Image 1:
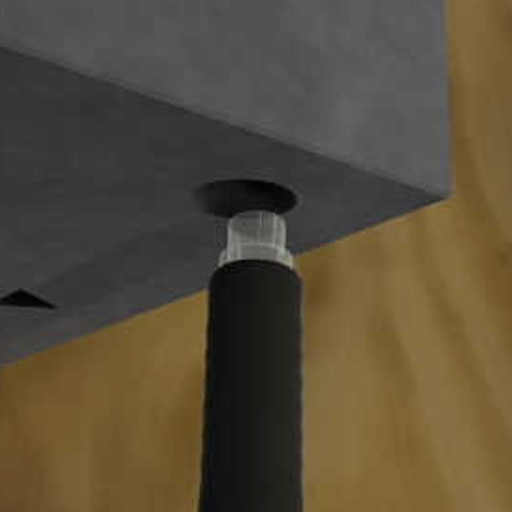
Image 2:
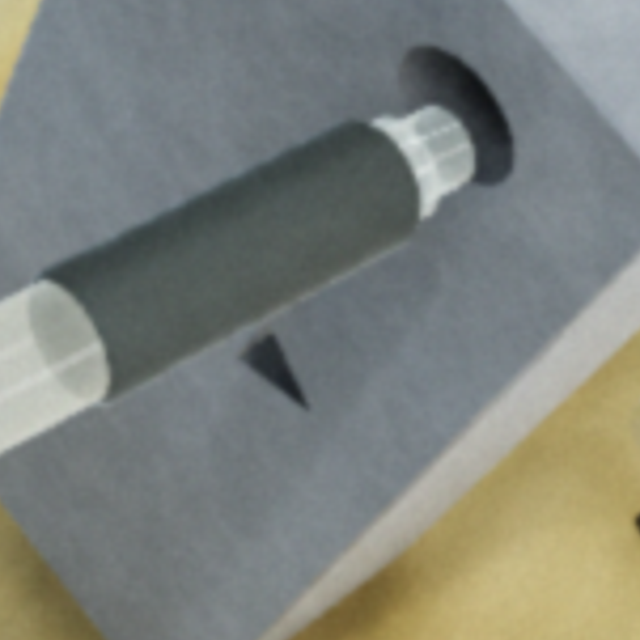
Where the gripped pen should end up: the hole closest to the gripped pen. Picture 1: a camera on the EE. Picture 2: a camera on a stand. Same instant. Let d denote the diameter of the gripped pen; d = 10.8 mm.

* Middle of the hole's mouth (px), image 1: (243, 199)
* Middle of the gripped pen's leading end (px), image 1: (256, 224)
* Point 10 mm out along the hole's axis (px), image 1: (240, 281)
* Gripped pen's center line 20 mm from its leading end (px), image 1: (253, 385)
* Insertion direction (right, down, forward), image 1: [0.03, -0.94, 0.34]
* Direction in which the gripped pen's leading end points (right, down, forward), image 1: [0.04, -0.88, 0.47]
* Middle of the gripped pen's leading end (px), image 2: (444, 145)
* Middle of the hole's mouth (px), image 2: (455, 115)
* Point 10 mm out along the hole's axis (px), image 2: (362, 180)
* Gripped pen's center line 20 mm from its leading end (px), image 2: (247, 247)
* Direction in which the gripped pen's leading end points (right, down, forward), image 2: [0.81, -0.41, 0.42]
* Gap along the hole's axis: 2.9 mm
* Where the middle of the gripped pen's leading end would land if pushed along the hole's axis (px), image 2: (471, 126)
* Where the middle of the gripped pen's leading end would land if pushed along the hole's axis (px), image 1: (257, 201)

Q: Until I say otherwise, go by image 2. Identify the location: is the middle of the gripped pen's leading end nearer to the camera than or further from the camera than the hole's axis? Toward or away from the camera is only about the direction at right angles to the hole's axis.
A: Nearer

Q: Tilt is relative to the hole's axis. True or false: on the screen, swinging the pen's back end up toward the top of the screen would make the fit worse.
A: True

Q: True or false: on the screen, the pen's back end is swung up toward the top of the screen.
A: True

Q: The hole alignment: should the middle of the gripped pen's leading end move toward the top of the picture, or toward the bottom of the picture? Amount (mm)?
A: 1.4 mm up

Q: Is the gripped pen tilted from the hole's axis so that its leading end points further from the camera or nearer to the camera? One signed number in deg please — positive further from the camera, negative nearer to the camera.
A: +6

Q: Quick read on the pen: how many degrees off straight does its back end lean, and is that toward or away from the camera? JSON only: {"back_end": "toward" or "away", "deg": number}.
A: {"back_end": "toward", "deg": 6}

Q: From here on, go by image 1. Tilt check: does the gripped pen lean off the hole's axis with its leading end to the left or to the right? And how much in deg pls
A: 0°

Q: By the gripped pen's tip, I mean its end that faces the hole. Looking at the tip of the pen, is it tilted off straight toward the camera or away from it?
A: Away

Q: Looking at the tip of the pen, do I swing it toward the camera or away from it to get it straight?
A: Toward
